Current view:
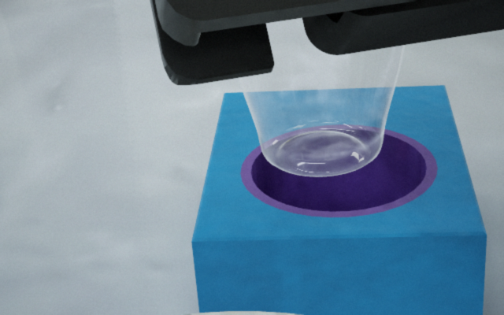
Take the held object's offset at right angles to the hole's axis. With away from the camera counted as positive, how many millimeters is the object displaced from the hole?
2.6 mm
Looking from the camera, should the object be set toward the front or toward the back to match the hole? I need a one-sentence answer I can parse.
It should be set toward the front.
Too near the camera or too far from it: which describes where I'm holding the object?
Too far from it.
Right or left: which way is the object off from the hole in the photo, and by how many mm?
Left, 4.5 mm
